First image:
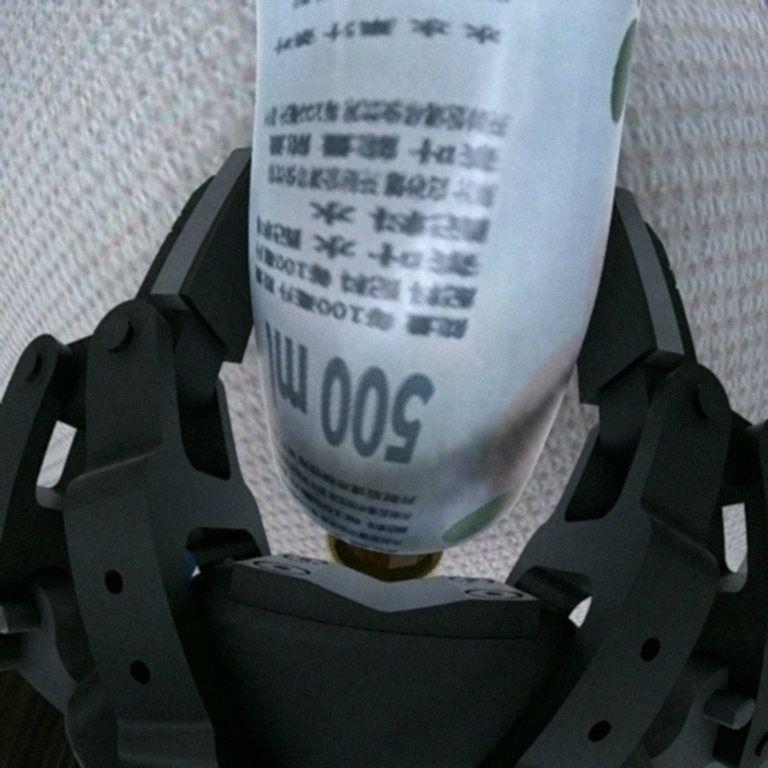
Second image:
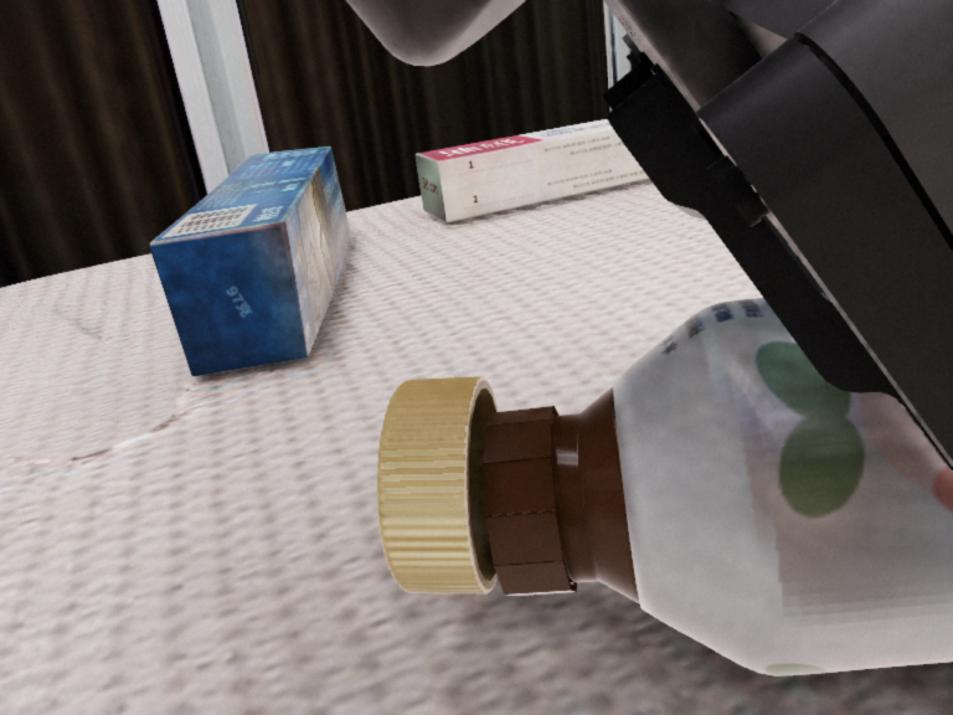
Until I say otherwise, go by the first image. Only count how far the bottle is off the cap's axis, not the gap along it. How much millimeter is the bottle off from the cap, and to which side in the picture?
0.8 mm to the right
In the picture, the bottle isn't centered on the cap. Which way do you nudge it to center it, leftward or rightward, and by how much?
Leftward, 0.8 mm
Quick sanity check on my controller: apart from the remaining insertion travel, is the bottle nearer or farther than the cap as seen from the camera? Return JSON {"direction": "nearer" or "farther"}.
{"direction": "farther"}
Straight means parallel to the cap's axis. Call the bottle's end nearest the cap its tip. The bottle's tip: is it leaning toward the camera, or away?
away
